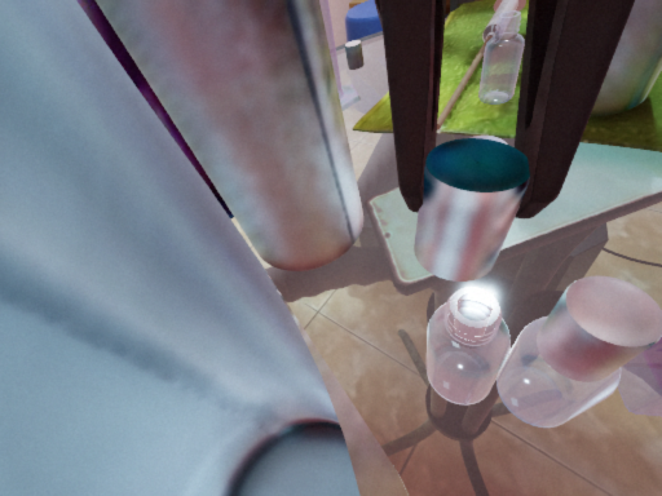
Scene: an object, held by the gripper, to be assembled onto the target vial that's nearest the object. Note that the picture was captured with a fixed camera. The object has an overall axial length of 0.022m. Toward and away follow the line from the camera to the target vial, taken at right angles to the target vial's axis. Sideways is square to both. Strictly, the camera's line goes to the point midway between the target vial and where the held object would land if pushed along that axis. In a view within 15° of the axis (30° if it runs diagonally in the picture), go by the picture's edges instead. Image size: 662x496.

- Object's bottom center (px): [453, 250]
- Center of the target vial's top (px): [474, 306]
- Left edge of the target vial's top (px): [449, 301]
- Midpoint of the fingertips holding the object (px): [469, 207]
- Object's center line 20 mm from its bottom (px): [474, 171]
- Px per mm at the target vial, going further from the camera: 3.3
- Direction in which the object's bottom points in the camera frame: [0.10, 0.68, 0.72]
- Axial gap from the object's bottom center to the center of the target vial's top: 22.1 mm
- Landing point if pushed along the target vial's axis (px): [447, 302]
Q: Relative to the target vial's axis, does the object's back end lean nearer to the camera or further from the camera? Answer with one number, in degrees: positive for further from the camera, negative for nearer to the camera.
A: 5
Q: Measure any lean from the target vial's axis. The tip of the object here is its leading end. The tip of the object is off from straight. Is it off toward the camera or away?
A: toward
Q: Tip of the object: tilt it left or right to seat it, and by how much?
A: Right by 5°
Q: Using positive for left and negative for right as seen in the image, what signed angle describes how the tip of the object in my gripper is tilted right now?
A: 5°
